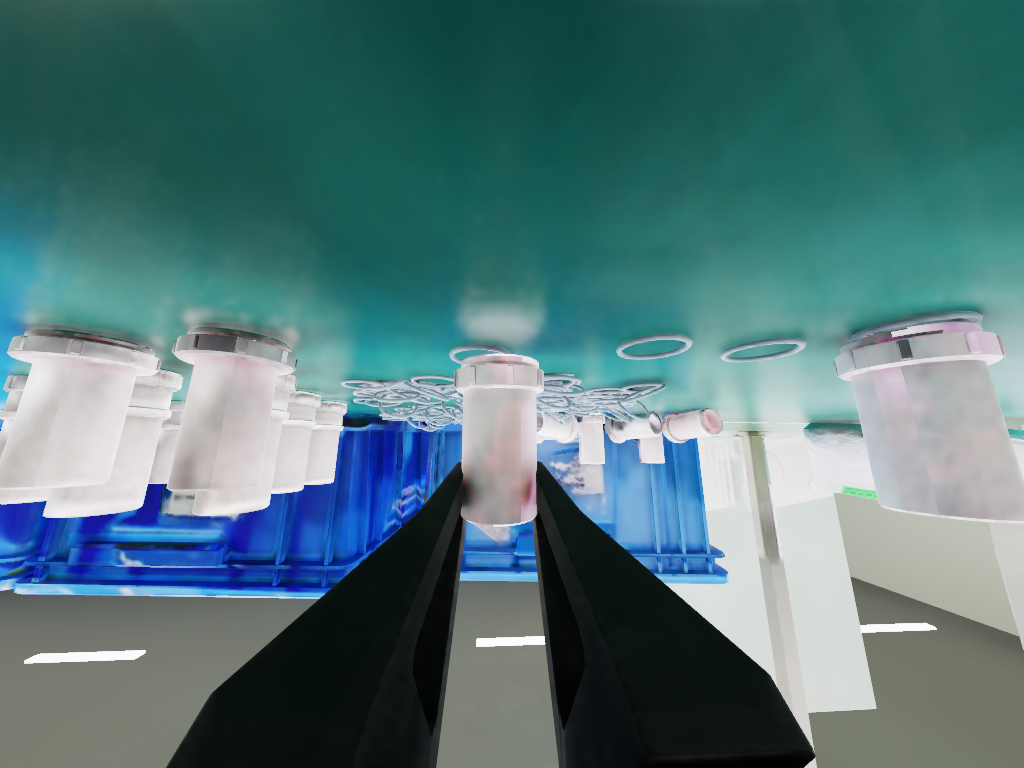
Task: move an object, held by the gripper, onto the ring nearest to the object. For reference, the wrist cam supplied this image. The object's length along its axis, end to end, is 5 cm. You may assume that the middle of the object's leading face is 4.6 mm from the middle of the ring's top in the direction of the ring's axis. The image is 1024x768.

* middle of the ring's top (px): (480, 358)
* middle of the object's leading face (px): (500, 362)
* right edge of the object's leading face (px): (538, 362)
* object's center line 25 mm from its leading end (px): (499, 435)
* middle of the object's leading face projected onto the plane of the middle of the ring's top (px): (500, 349)
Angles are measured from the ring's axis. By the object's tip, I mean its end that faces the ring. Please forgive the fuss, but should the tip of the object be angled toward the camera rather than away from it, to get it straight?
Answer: No
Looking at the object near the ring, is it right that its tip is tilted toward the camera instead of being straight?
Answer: Yes
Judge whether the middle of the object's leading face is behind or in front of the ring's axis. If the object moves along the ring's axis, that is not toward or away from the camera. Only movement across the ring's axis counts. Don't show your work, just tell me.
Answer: in front
